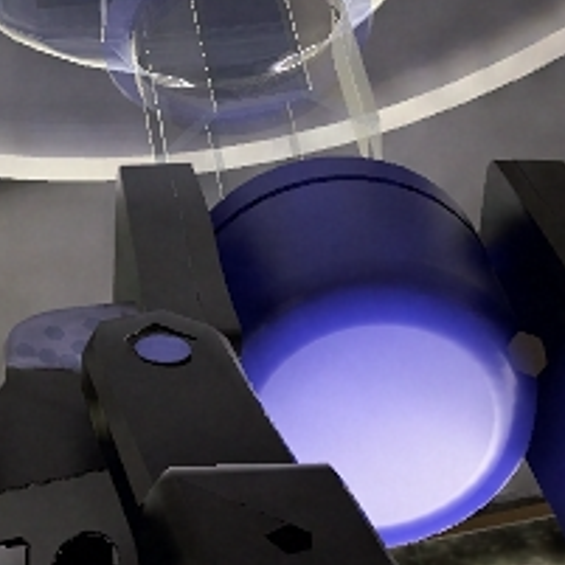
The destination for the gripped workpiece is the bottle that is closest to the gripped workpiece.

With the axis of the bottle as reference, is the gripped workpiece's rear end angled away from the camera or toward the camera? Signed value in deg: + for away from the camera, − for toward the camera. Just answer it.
-23
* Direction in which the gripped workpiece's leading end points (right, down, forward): [0.03, -0.41, 0.91]
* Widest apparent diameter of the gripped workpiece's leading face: 316 px
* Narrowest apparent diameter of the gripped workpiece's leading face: 265 px
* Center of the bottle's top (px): (269, 169)
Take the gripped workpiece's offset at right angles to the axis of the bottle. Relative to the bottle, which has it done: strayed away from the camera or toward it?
toward
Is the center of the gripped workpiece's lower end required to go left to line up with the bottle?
Yes
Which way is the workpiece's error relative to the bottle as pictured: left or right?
Right
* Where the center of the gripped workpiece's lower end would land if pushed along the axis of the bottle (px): (292, 154)
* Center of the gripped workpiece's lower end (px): (329, 295)
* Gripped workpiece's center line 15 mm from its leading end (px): (356, 379)
